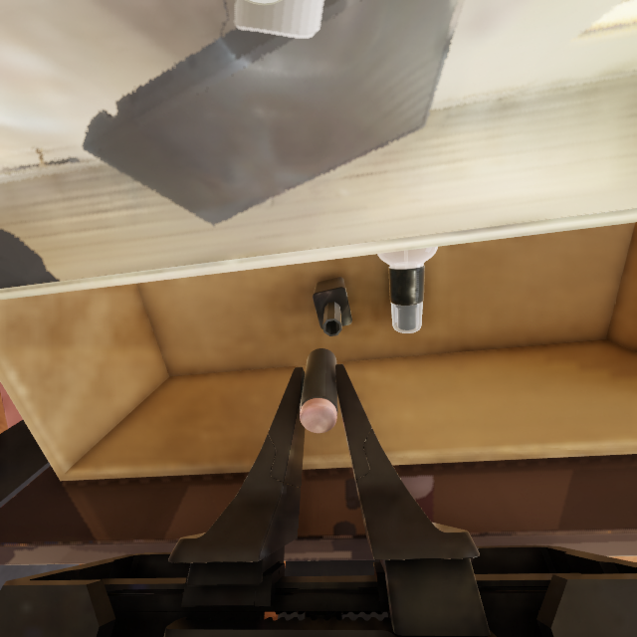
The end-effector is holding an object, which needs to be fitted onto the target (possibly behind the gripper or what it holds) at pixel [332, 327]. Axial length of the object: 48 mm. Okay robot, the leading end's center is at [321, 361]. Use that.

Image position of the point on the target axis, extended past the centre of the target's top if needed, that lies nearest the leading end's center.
[332, 344]

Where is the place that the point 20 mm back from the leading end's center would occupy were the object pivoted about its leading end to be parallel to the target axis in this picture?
[320, 381]

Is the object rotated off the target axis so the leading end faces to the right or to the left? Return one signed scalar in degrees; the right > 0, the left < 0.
-1

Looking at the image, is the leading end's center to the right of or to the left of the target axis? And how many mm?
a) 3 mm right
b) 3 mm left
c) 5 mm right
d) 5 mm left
d

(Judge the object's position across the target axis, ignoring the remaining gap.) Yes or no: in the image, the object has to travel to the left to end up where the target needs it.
No

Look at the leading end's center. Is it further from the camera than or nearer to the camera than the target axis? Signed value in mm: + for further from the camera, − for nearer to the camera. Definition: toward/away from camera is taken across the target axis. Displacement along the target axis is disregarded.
12

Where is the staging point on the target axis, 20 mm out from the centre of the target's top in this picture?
[332, 340]

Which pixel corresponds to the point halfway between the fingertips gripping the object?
[317, 369]

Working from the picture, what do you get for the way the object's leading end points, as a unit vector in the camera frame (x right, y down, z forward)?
[0.04, -0.35, 0.94]

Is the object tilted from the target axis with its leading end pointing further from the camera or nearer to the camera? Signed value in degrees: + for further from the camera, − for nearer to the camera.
-1

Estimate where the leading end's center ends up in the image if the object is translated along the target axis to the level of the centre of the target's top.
[323, 343]

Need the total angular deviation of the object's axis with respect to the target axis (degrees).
1°
